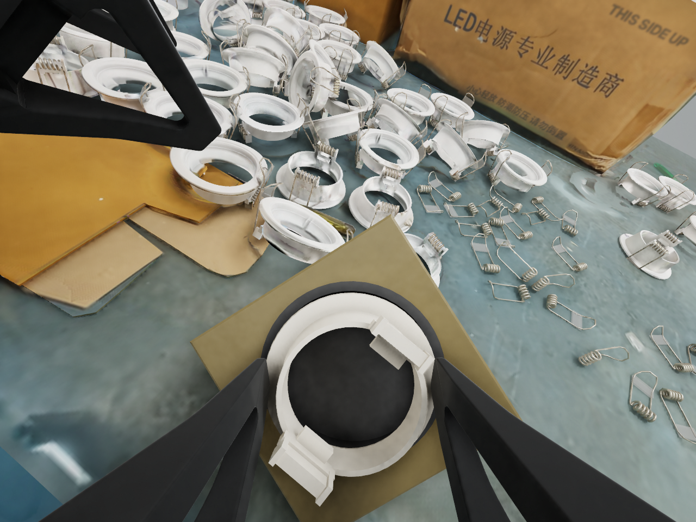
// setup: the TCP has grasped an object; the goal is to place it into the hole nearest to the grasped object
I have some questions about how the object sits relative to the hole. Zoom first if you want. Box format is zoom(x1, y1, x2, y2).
zoom(270, 222, 570, 522)
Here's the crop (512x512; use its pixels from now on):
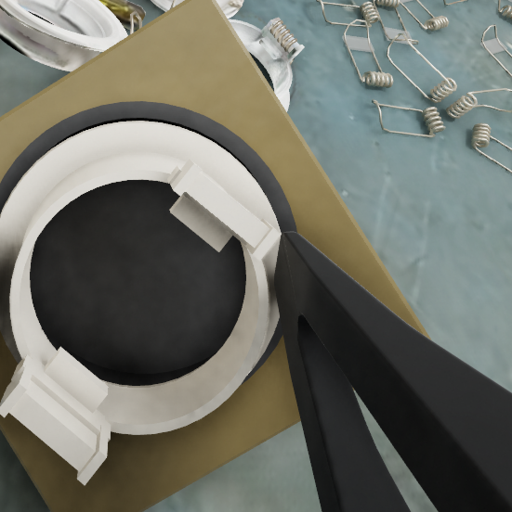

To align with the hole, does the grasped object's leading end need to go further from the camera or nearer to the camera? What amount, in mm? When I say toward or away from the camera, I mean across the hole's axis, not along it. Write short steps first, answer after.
Leading end at (137, 268), hole at (138, 260)
Gap along the axis ≈ 4.8 mm
Pushed straight in, it lands at (138, 259)
Its miss has a component of 0.5 px nearer to the camera
Scale that way ≈ 4.52 px/mm
Offset = 0.5 / 4.52 = 0.1 mm
Answer: further, 0.1 mm

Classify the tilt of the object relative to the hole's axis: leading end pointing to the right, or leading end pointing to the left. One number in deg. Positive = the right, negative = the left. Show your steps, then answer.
Leading end at (137, 268)
20 mm back along its center line: (139, 304)
If it were straight, that would be at (132, 313)
The difference has a component of 6.3 px to the right
At about 5.79 px/mm, that's 6.3 / 5.79 = 1.1 mm
Its back end leans asin(1.1 / 20) = 3° that way, so its leading end points to the left
Answer: -3

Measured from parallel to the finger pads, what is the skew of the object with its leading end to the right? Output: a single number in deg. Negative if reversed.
0

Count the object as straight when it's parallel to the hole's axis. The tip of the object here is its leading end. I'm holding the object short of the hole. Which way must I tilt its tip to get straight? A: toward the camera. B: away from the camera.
A

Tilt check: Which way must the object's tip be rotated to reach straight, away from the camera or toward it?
The tip must be rotated 5° toward the camera.

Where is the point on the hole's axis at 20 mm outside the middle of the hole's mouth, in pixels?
(133, 301)

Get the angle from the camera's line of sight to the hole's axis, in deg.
21 degrees

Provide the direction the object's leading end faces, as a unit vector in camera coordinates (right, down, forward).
[-0.01, 0.06, 1.00]

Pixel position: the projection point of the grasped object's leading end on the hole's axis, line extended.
(137, 268)
